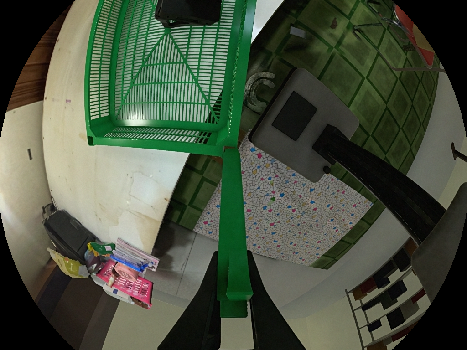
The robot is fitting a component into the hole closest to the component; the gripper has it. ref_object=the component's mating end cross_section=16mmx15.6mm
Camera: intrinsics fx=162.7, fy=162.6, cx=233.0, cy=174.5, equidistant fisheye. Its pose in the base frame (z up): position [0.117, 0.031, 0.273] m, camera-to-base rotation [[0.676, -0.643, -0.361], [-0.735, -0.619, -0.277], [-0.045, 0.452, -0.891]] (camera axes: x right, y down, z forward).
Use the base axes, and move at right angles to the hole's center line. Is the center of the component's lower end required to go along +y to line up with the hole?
yes
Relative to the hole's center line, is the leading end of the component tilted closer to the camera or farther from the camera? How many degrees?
closer, 13°
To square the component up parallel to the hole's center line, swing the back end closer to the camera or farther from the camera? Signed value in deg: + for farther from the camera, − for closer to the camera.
-13
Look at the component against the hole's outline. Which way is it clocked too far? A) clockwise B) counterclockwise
B
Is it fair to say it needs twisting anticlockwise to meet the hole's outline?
No
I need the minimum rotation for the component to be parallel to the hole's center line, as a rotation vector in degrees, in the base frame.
[-12, 8, 0]
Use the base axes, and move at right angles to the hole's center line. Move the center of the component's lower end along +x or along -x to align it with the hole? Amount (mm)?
-x, 2.5 mm
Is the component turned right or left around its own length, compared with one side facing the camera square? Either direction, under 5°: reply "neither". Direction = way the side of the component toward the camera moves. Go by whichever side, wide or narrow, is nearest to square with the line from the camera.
neither
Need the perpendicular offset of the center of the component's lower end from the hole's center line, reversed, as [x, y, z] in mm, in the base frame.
[-2.5, 3.0, 0.0]
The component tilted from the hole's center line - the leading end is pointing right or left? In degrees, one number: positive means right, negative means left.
-6
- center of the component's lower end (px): [231, 153]
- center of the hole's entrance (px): [228, 152]
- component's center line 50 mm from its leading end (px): [232, 180]
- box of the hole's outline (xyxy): [222, 145, 236, 159]
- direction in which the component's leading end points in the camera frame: [-0.01, -0.65, 0.76]
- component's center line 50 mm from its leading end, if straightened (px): [229, 170]
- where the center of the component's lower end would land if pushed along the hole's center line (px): [232, 152]
